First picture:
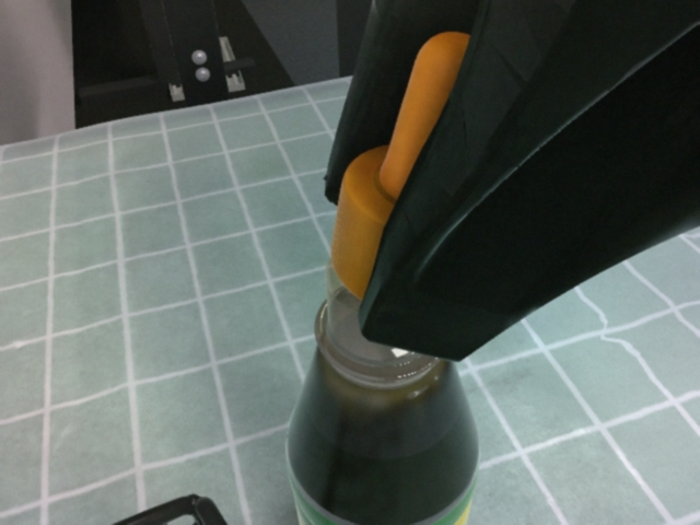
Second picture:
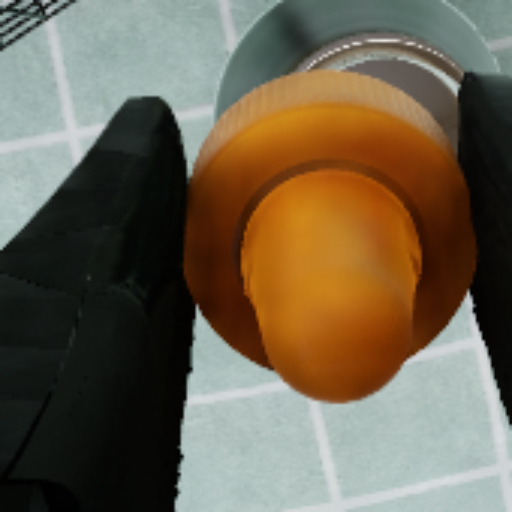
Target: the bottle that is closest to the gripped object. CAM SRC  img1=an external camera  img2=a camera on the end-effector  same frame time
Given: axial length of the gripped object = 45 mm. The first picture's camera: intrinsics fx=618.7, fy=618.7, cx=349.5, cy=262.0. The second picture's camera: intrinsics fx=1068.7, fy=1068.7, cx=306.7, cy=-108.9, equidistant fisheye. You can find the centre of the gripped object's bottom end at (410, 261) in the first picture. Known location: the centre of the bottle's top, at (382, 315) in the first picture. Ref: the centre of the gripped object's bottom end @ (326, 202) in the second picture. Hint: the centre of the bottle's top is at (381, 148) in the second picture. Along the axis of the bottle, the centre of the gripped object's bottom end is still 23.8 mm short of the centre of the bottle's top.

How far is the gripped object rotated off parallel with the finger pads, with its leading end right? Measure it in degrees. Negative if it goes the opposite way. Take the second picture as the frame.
1
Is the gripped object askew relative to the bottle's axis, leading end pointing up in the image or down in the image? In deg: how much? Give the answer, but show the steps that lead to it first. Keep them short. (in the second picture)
Leading end at (326, 202)
30 mm back along its center line: (333, 292)
If it were straight, that would be at (332, 249)
The difference has a component of 43.7 px down in the image
At about 10.99 px/mm, that's 43.7 / 10.99 = 4.0 mm
Its back end leans asin(4.0 / 30) = 8° that way, so its leading end points up in the image
=> 8° up
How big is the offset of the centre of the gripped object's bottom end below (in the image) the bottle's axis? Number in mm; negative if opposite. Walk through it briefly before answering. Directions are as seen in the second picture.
Leading end at (326, 202), bottle at (381, 148)
Gap along the axis ≈ 23.8 mm
Pushed straight on, it lands at (323, 179)
Its miss has a component of 30.1 px down in the image
Scale that way ≈ 7.19 px/mm
Offset = 30.1 / 7.19 = 4.2 mm
=> 4.2
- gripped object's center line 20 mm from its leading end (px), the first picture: (429, 175)
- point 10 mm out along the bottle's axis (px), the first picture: (383, 284)
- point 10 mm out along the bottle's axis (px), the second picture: (387, 155)
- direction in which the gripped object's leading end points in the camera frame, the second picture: [-0.01, 0.02, 1.00]
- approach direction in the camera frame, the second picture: [0.00, 0.15, 0.99]
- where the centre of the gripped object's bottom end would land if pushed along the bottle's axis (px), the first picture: (407, 340)
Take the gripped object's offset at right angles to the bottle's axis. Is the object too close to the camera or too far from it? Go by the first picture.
Too close
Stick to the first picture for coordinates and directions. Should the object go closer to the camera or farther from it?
Farther
